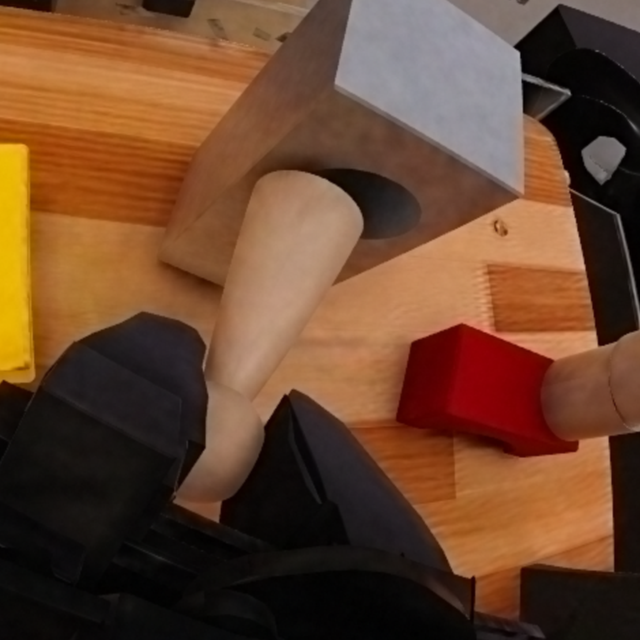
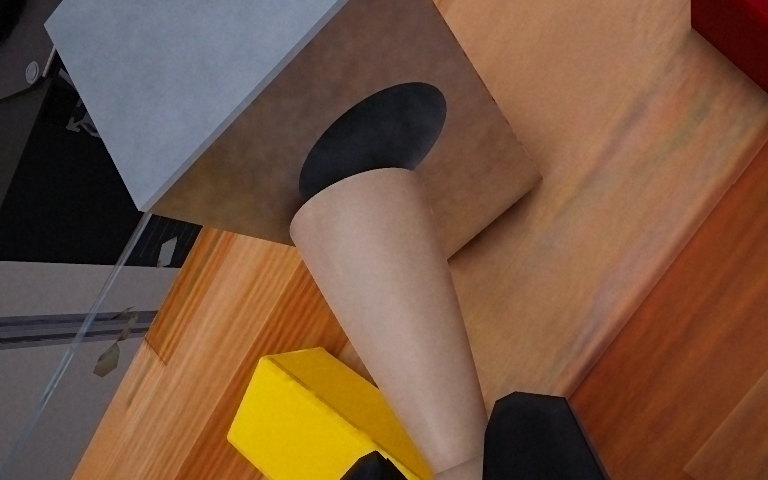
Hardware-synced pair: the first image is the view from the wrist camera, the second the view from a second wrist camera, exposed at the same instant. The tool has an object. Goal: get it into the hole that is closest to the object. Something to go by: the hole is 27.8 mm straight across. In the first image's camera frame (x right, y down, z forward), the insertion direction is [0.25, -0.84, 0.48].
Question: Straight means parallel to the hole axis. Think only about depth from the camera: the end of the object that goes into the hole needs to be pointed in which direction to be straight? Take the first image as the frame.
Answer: Toward the camera
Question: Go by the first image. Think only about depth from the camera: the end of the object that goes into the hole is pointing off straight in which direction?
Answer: Away from the camera
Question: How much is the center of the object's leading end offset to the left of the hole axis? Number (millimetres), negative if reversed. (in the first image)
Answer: 9.4
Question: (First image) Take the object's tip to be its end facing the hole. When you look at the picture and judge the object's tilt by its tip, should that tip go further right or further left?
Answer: The tip should go further left.
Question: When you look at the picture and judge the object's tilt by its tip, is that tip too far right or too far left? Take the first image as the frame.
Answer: The tip is too far right.
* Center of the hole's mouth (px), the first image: (354, 207)
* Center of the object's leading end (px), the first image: (307, 211)
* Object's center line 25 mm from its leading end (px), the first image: (261, 314)
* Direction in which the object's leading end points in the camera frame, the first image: [0.38, -0.73, 0.57]
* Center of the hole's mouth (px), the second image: (375, 152)
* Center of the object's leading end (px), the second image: (357, 211)
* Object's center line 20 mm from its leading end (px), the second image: (404, 319)
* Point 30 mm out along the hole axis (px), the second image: (491, 301)
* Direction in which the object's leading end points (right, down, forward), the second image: [-0.37, -0.85, 0.38]
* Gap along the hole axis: 4.0 mm
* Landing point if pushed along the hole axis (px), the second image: (345, 193)
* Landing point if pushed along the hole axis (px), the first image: (311, 194)
